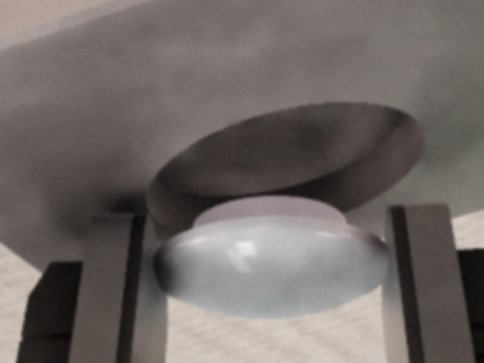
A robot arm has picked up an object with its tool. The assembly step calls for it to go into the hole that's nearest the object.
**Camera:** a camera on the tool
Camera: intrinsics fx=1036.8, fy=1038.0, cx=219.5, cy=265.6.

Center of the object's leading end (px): (269, 228)
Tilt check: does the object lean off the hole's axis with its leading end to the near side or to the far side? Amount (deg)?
2° to the far side
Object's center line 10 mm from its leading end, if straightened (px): (287, 302)
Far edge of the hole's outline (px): (297, 228)
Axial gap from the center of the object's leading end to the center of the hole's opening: 4.7 mm
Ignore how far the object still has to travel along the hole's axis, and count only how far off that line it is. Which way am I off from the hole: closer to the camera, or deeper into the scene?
Deeper into the scene.
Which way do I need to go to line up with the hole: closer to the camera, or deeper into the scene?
Closer to the camera.
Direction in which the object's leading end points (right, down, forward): [-0.01, -0.93, 0.36]
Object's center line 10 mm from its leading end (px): (271, 303)
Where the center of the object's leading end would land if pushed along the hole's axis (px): (261, 194)
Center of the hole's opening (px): (286, 177)
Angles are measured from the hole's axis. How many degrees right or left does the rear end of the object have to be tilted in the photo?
11° right.
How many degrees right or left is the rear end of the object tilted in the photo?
11° left.
